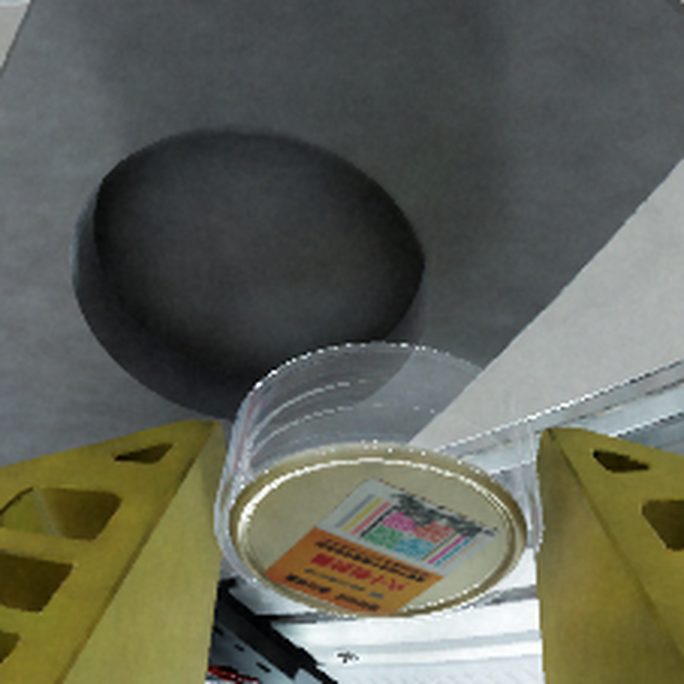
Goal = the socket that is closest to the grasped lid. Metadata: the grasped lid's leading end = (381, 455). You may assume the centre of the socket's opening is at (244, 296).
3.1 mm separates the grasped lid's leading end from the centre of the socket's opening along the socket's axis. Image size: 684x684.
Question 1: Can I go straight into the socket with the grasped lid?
No. Move the grasped lid 18.6 mm to the left and 21.5 mm toward the viewer. Then push it straight in.
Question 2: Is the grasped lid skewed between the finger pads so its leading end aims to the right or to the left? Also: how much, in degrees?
right, 1°
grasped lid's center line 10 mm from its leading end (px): (378, 515)
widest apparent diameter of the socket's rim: 363 px
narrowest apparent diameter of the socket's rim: 289 px
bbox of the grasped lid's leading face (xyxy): [233, 342, 531, 541]
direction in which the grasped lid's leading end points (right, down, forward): [0.08, -0.46, 0.89]
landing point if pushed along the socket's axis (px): (382, 438)
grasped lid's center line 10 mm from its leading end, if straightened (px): (381, 515)
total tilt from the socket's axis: 2°
